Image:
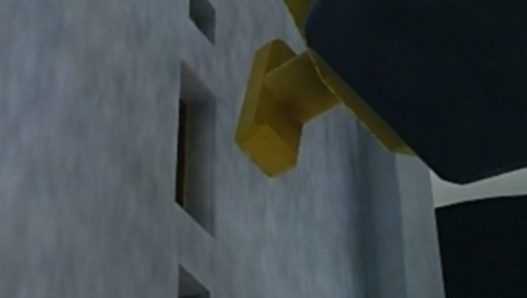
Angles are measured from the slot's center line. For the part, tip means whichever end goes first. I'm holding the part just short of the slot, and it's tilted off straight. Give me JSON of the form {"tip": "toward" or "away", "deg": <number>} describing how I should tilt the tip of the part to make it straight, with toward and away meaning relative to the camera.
{"tip": "toward", "deg": 4.6}

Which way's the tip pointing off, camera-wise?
Away from the camera.

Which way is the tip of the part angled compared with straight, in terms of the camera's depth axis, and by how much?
Away from the camera, 4.6°

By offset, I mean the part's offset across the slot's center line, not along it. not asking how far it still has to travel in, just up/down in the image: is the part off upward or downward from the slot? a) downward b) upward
b

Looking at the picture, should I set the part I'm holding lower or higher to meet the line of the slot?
lower

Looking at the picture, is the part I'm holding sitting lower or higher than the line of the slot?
higher

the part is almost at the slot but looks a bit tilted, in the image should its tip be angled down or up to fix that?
its tip should be angled up.

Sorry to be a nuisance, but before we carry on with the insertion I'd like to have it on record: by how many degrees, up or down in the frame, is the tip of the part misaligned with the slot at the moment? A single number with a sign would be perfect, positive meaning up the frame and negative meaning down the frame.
-13.0°

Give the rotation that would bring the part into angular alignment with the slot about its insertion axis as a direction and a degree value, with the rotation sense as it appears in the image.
anticlockwise 20.6 deg

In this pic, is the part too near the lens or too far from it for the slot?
Too near
